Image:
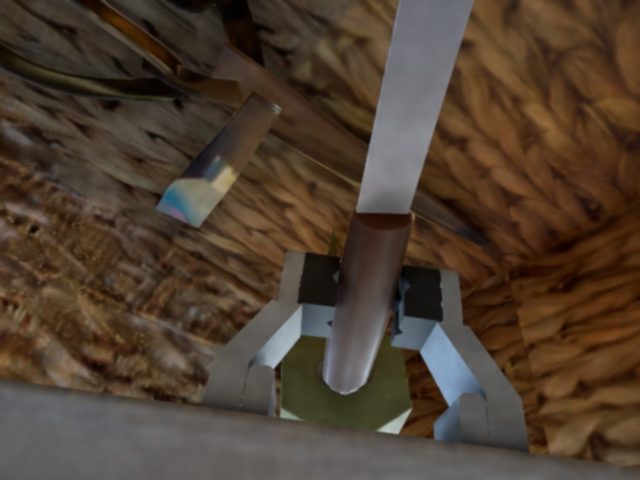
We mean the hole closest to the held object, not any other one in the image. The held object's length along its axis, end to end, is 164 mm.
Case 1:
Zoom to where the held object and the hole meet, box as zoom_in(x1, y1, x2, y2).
zoom_in(270, 220, 530, 480)
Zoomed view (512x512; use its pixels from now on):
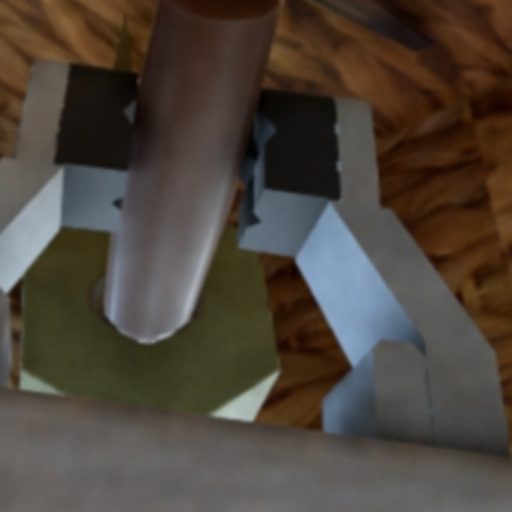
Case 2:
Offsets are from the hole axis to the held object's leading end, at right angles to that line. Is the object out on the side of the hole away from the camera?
No
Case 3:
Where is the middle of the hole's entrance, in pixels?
(147,298)
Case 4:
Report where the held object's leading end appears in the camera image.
(146,317)
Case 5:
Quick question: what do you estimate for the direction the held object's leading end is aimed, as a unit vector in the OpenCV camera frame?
[-0.07, 0.68, 0.73]
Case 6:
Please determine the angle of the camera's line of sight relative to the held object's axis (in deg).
27
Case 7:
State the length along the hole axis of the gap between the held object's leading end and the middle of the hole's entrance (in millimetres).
17
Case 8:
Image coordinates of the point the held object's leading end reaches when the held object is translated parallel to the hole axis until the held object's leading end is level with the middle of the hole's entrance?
(137,354)
